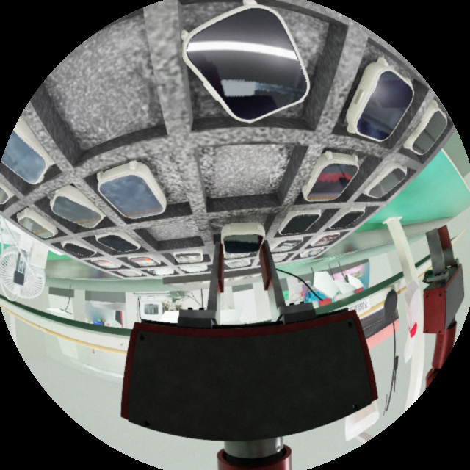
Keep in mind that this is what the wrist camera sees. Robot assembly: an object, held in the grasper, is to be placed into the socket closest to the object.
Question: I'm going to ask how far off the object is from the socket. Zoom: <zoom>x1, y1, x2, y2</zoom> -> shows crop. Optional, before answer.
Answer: <zoom>210, 190, 330, 310</zoom>
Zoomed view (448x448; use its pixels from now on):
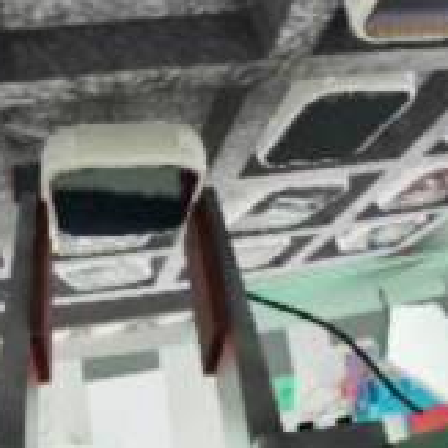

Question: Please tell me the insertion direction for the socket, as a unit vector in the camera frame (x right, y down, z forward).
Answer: [-0.13, -0.91, 0.40]

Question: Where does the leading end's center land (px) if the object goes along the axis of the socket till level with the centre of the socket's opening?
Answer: (118, 152)

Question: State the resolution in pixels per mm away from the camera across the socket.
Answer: 1.6

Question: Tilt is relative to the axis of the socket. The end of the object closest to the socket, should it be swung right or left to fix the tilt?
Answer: It should be swung left.

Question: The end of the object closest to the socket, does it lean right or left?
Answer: It leans right.

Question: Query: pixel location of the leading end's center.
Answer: (120, 161)

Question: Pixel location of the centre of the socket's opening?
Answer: (117, 152)

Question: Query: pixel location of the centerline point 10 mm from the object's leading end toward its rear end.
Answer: (122, 197)

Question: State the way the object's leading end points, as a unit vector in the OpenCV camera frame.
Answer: [-0.03, -0.90, 0.44]

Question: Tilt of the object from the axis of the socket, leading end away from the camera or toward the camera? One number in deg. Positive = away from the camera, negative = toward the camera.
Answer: 3

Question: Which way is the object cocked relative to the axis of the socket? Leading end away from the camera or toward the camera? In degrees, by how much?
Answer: away, 3°

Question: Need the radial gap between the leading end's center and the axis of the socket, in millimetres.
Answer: 1 mm
